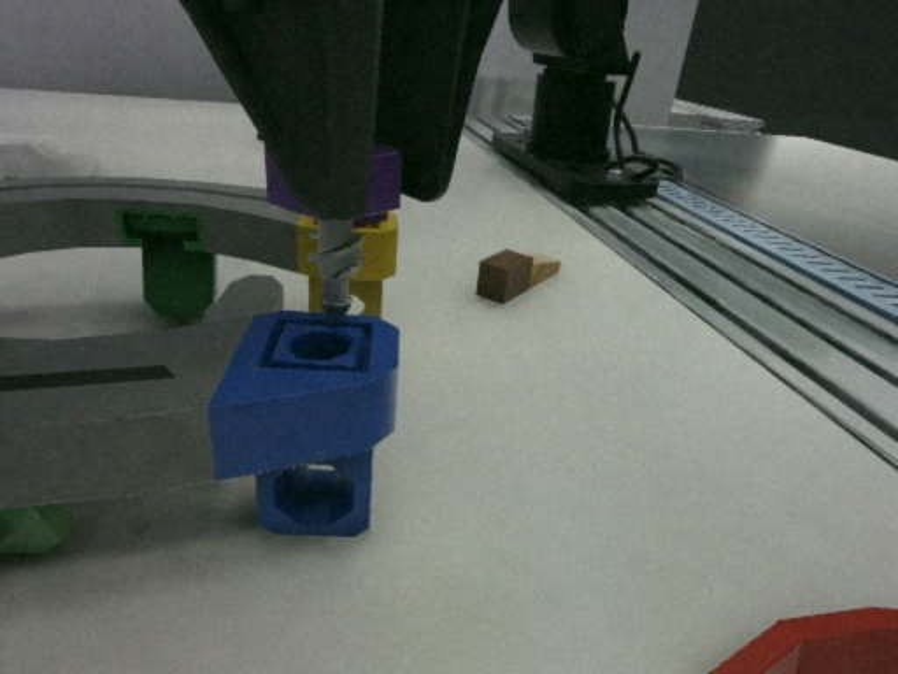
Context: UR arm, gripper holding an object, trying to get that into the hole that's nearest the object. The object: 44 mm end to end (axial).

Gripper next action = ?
Swing the object's rear end 2 degrees nearer to the camera, pivoting on its lower end. Shift the object 0.35 cm to the left and 1.08 cm nearer to the camera. Then guide it straight in.
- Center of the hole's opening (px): [319, 342]
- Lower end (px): [336, 311]
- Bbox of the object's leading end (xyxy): [321, 305, 351, 317]
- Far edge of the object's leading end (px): [336, 305]
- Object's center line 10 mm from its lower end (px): [335, 267]
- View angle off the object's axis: 66 degrees
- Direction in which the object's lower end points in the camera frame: [-0.07, 0.90, 0.43]
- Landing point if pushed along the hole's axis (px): [336, 318]
